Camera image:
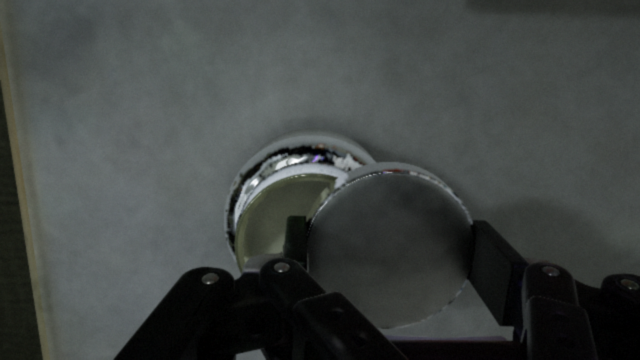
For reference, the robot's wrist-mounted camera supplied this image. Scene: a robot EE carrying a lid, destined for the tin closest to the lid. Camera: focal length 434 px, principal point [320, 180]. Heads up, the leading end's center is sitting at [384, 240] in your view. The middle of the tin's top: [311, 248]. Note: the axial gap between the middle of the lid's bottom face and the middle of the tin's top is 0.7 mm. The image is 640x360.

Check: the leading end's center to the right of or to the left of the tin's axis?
Right
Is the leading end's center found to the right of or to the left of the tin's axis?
Right
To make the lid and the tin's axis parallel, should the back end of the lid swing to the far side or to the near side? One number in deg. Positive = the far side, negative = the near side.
-1
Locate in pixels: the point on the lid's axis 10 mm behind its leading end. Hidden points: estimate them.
[389, 252]
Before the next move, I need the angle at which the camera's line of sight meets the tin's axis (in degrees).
24
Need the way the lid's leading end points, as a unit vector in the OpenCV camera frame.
[-0.02, -0.28, 0.96]
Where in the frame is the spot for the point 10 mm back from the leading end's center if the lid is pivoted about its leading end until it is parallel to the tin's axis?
[389, 251]
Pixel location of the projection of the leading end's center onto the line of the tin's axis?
[311, 249]
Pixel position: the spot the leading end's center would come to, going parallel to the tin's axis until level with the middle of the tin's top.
[384, 240]
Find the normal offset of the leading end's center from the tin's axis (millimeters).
28.8
